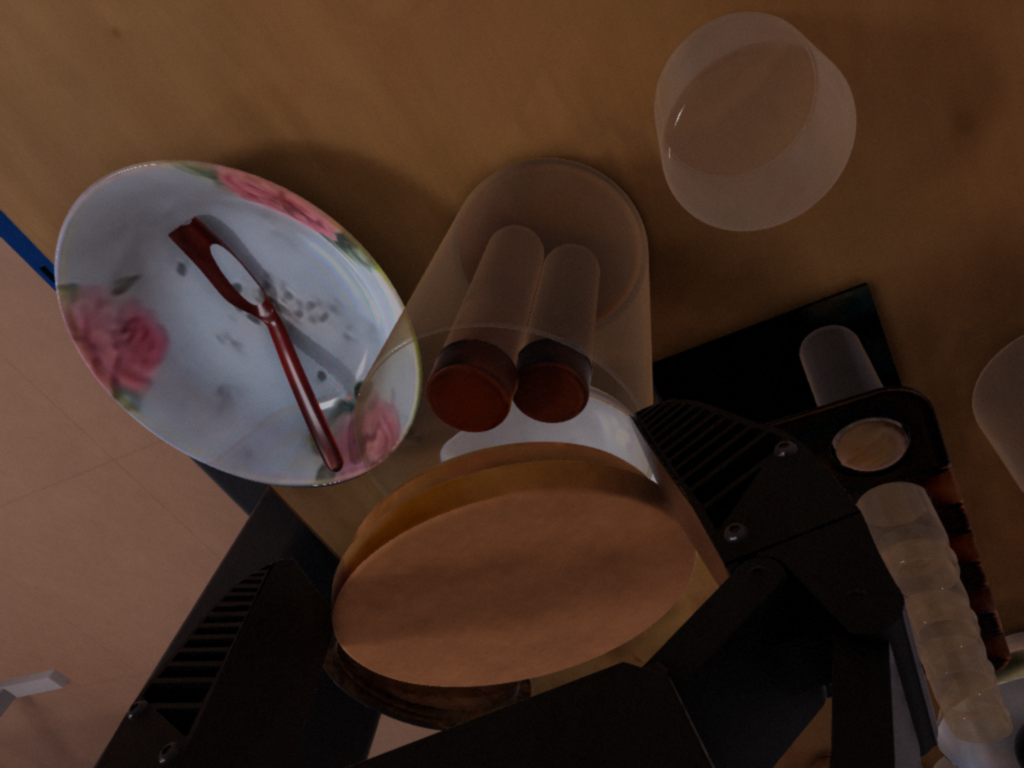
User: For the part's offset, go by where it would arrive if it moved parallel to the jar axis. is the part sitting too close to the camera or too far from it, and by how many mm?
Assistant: too far from the camera, 9.0 mm

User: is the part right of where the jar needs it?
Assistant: yes

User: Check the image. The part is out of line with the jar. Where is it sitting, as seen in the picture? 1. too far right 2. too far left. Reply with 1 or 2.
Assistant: 1

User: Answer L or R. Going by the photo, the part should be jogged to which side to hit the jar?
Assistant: L

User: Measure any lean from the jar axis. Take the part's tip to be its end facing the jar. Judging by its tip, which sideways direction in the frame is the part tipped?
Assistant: Left

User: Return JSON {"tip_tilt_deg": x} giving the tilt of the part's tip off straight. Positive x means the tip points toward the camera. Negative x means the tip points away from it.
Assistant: {"tip_tilt_deg": 4}
